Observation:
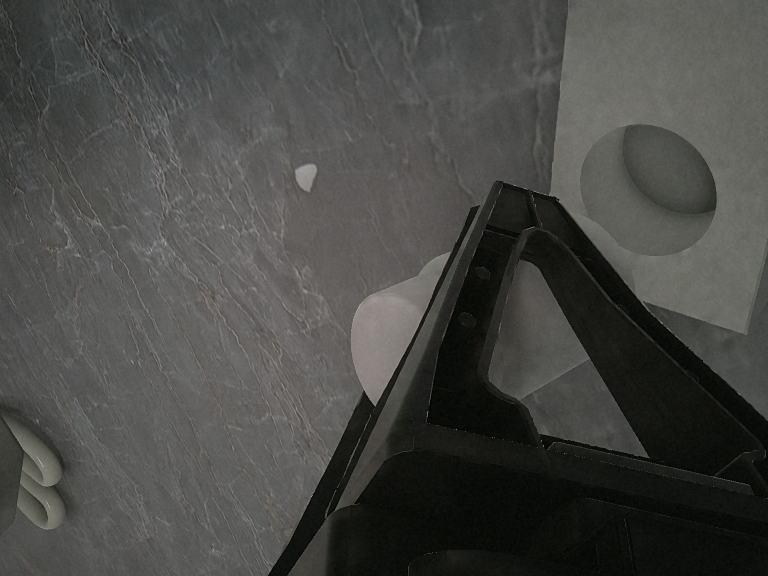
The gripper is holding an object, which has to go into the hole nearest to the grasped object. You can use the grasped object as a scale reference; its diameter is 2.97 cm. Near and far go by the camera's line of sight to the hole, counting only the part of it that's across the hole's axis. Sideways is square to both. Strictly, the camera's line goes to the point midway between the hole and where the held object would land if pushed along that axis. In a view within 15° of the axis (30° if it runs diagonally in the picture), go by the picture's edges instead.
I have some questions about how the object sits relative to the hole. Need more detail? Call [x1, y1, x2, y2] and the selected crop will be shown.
[368, 10, 768, 410]
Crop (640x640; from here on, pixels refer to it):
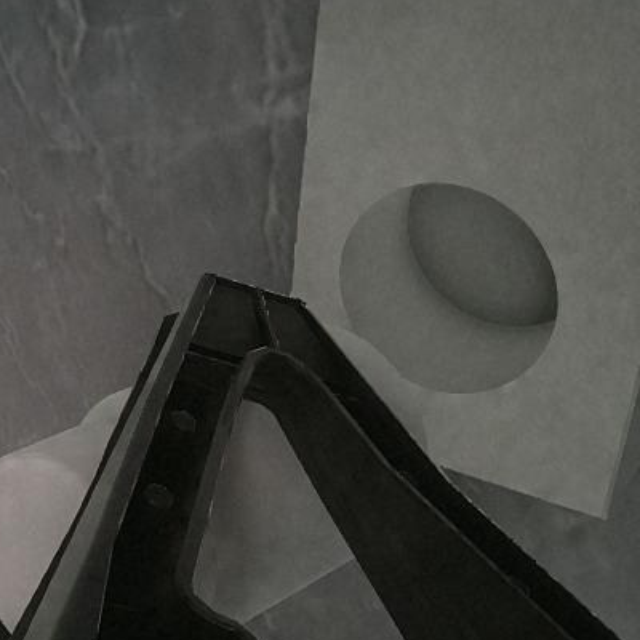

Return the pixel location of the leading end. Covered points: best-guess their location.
(334, 431)

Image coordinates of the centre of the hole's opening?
(443, 291)

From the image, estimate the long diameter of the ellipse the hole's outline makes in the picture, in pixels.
228 px

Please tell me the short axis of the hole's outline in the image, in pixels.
200 px

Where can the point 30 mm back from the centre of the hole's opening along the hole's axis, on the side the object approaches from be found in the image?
(354, 378)

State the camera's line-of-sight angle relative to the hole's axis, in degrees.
31°

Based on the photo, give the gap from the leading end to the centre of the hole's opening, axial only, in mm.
36 mm

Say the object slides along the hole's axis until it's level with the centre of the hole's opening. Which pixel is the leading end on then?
(441, 323)

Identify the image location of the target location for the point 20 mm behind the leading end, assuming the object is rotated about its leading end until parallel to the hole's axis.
(260, 506)

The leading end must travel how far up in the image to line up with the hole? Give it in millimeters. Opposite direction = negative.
3

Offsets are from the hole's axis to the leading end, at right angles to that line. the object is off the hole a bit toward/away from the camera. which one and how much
away, 4 mm

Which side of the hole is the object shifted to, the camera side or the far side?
The far side, 4 mm.

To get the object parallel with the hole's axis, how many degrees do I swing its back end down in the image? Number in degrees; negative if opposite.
12

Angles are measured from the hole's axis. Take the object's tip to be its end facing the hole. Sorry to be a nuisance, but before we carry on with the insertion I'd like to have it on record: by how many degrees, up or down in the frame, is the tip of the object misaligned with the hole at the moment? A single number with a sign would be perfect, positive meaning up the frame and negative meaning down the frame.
-12°

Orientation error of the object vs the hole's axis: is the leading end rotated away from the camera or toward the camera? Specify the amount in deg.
Toward, 1°
